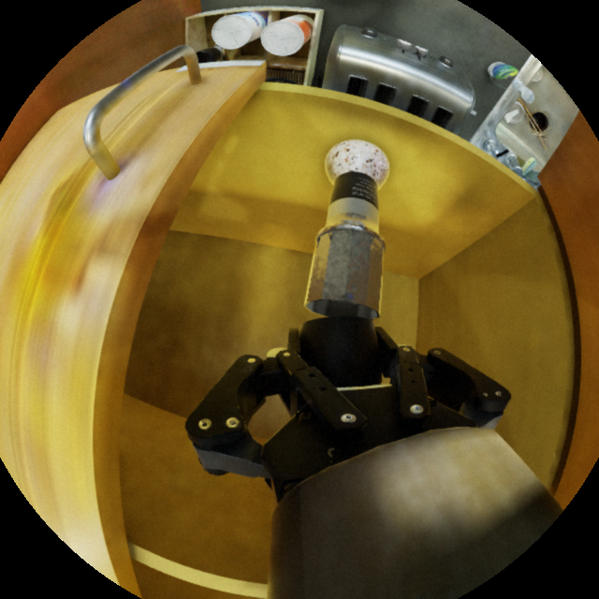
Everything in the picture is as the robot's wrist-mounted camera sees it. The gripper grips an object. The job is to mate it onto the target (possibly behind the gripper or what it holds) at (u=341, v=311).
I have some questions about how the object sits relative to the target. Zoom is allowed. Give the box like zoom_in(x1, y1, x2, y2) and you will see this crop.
zoom_in(280, 250, 410, 380)
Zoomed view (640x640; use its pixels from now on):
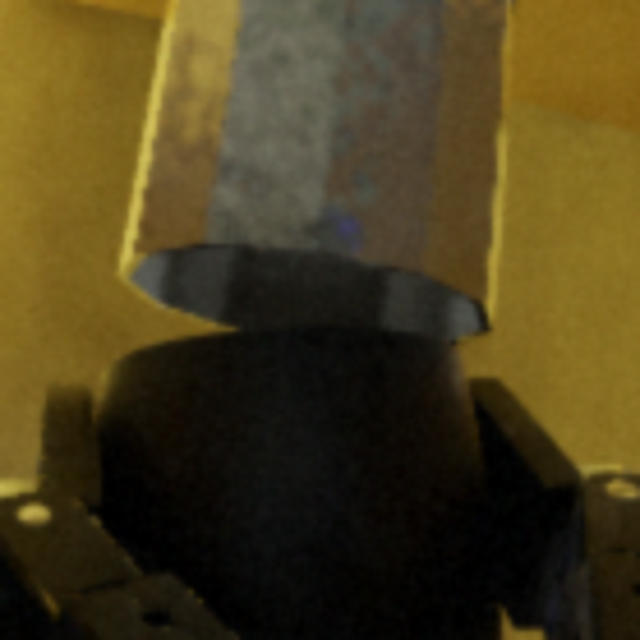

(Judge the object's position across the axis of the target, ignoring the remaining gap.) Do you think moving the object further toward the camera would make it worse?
No

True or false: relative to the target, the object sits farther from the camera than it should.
True

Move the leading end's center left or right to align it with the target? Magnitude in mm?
1.8 mm right

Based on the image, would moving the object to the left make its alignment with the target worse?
Yes

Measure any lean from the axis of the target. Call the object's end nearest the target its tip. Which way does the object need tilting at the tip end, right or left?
Right

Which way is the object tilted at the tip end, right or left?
Left

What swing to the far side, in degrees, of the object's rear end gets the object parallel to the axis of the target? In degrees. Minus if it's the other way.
0
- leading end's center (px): [282, 365]
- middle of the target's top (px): [304, 305]
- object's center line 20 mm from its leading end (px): [288, 505]
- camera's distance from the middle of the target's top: 15.2 cm
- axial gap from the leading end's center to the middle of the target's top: 5.8 mm
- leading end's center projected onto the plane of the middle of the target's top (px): [288, 326]
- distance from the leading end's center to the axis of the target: 13.5 mm
